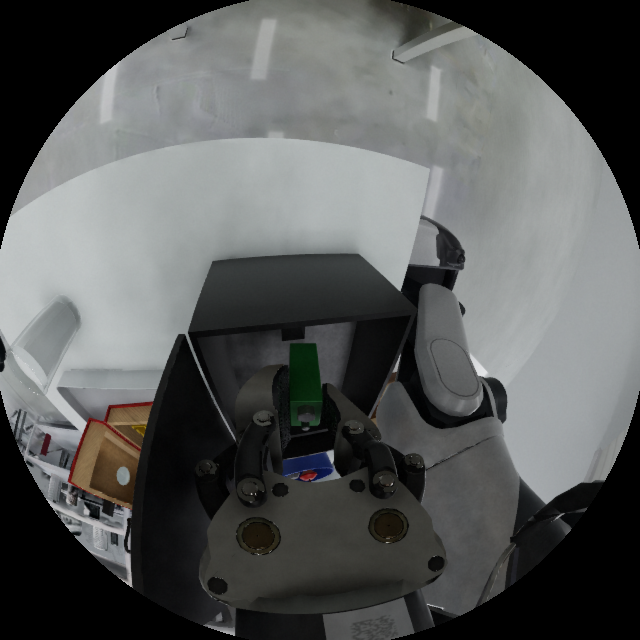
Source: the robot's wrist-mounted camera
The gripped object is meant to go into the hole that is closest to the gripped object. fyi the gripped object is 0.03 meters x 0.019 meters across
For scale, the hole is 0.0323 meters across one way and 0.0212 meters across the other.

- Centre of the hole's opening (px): (293,326)
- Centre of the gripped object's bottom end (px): (302,357)
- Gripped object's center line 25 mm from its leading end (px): (303,383)
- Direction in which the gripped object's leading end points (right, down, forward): [-0.09, -0.58, 0.81]
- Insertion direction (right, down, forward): [-0.26, -0.59, 0.76]
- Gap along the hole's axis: 36 mm
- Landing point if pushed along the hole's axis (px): (294,327)
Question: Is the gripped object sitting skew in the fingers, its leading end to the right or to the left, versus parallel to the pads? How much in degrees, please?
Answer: 0 degrees
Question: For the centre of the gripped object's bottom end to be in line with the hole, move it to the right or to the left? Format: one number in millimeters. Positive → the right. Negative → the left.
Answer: 0
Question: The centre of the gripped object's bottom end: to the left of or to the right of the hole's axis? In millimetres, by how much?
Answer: 0 mm
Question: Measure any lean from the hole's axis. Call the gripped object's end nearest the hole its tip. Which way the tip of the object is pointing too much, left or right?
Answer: It points too much to the right.
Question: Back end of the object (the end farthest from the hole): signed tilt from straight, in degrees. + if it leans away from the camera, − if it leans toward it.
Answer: -3°
